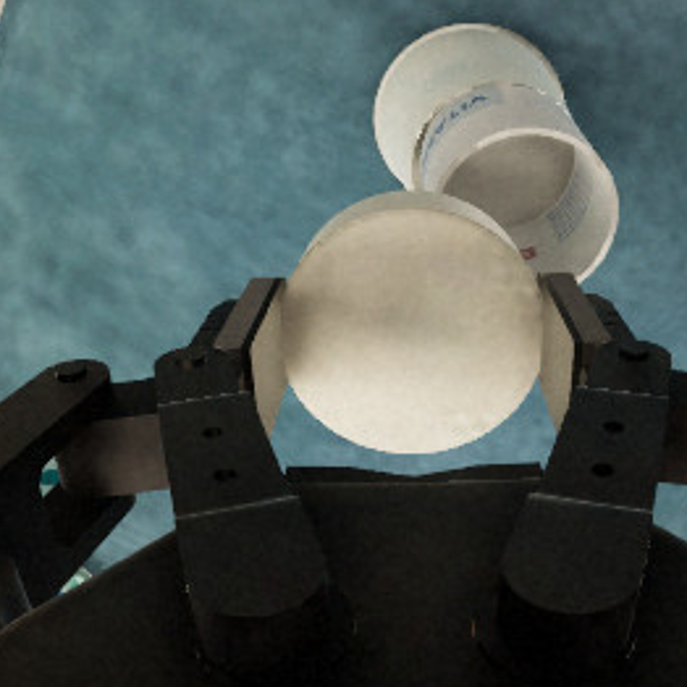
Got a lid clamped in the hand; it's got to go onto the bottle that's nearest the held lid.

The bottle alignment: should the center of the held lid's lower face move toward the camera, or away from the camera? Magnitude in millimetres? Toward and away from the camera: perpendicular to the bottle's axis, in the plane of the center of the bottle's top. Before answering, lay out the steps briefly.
Leading end at [411, 305], bottle at [525, 220]
Gap along the axis ≈ 24.6 mm
Pushed straight on, it lands at [409, 255]
Its miss has a component of 9.4 px away from the camera
Scale that way ≈ 3.59 px/mm
Offset = 9.4 / 3.59 = 2.6 mm
=> toward, 2.6 mm

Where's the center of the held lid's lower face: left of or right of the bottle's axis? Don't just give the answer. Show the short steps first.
Leading end at [411, 305], bottle at [525, 220]
Gap along the axis ≈ 24.6 mm
Pushed straight on, it lands at [409, 255]
Its miss has a component of 121.2 px left
Scale that way ≈ 4.0 px/mm
Offset = 121.2 / 4.0 = 30.3 mm
=> left

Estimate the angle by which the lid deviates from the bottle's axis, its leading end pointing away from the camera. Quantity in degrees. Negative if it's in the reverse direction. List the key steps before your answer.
If it were straight, the lid would be seen about 31° from end-on
It's seen about 22° from end-on
Its tail end leans 31 - 22 = 9° toward the camera, so its leading end points away from the camera
=> +9

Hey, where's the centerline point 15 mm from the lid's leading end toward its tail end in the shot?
[412, 333]
